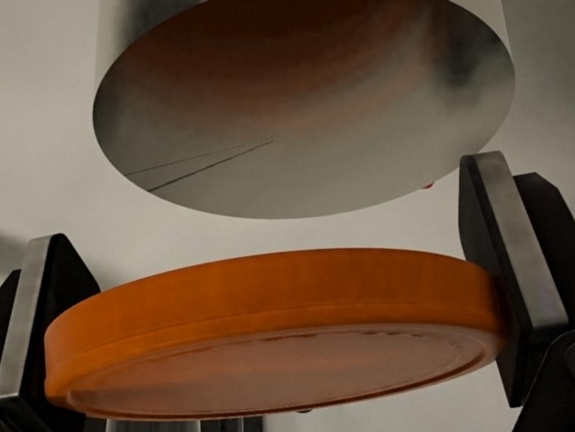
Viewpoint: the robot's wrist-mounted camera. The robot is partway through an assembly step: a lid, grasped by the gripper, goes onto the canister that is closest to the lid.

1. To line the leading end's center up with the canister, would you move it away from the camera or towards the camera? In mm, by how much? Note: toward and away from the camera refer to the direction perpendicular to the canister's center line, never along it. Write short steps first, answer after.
Leading end at (265, 329), canister at (296, 131)
Gap along the axis ≈ 33.9 mm
Pushed straight on, it lands at (259, 160)
Its miss has a component of 26.0 px away from the camera
Scale that way ≈ 2.84 px/mm
Offset = 26.0 / 2.84 = 9.2 mm
Answer: towards, 9.2 mm
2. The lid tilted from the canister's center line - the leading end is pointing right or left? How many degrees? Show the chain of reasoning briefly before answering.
Leading end at (265, 329)
10 mm back along its center line: (272, 386)
If it were straight, that would be at (267, 385)
The difference has a component of 4.9 px right
At about 5.87 px/mm, that's 4.9 / 5.87 = 0.8 mm
Its tail end leans asin(0.8 / 10) = 5° that way, so its leading end points left
Answer: left, 5°
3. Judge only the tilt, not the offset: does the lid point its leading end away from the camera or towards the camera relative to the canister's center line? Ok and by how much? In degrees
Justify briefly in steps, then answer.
Leading end at (265, 329)
10 mm back along its center line: (272, 386)
If it were straight, that would be at (267, 385)
The difference has a component of 0.5 px away from the camera
At about 1.23 px/mm, that's 0.5 / 1.23 = 0.4 mm
Its tail end leans asin(0.4 / 10) = 2° that way, so its leading end points towards the camera
Answer: towards, 2°
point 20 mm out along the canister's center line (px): (302, 233)
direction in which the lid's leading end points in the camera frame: [-0.09, -0.94, 0.32]
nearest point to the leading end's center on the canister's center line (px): (307, 311)
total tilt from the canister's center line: 5°
